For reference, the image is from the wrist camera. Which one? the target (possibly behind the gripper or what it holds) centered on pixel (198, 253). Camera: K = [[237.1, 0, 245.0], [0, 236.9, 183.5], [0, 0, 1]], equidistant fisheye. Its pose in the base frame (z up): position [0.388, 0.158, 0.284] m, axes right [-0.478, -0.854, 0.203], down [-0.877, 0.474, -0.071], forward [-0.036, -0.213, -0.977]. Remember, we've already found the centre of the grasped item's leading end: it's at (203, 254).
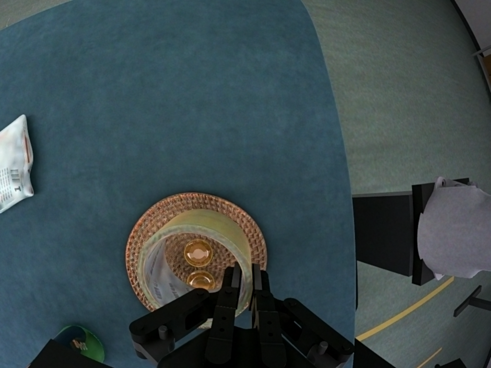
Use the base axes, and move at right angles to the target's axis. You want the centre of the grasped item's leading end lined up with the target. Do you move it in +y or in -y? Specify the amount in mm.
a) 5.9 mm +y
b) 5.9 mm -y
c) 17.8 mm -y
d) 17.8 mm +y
a
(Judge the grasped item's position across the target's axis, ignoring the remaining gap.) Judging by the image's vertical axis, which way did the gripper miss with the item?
Up
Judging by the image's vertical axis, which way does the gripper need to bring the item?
Down
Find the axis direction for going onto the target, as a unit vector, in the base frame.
[0.00, 0.00, -1.00]
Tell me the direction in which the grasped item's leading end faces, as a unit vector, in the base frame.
[0.06, -0.26, -0.96]
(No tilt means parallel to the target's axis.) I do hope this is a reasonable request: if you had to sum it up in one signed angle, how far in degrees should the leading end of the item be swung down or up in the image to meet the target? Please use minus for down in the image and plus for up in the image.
-10.1°
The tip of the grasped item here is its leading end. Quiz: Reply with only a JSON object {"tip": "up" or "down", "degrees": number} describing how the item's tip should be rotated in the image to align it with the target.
{"tip": "down", "degrees": 10.1}
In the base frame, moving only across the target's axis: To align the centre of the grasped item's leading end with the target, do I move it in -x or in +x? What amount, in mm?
-x, 1.2 mm
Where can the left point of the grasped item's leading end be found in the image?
(158, 250)
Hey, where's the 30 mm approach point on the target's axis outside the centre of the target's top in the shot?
(198, 260)
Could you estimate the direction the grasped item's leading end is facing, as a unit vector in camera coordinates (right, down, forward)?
[0.00, -0.10, 0.99]
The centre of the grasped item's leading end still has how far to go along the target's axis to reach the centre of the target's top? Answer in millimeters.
Can't tell exactly from nearly end-on: about 18 to 44 mm. A side view would help.
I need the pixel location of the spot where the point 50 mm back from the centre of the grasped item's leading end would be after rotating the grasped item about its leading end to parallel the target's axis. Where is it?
(205, 269)
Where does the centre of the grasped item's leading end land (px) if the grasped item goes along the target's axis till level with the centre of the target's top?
(202, 250)
